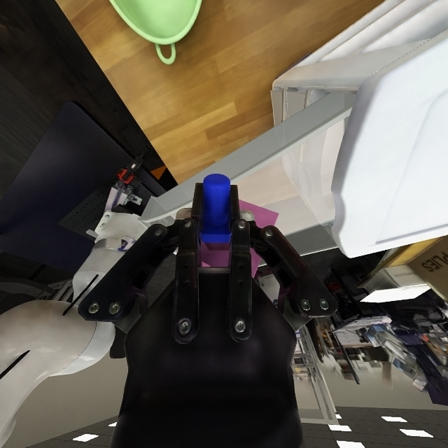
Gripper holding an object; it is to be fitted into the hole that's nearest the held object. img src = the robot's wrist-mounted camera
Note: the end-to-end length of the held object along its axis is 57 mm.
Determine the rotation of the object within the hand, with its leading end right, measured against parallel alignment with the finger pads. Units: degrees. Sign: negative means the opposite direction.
-1

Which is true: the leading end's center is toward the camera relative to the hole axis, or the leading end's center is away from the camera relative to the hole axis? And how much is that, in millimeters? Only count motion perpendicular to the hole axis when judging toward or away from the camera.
10.9 mm toward

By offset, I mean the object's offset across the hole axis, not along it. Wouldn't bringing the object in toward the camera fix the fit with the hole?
No

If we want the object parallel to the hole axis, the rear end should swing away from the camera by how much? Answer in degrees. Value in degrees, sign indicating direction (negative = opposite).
0

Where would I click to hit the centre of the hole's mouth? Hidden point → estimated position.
(219, 235)

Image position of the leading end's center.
(216, 227)

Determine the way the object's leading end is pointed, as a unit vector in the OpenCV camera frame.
[-0.05, 0.71, 0.71]

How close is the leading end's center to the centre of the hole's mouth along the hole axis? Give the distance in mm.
28.1 mm

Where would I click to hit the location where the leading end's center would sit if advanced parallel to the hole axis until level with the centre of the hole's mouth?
(215, 242)

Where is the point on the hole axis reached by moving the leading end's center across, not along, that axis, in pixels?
(220, 220)

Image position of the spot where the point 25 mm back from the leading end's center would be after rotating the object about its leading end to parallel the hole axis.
(216, 209)
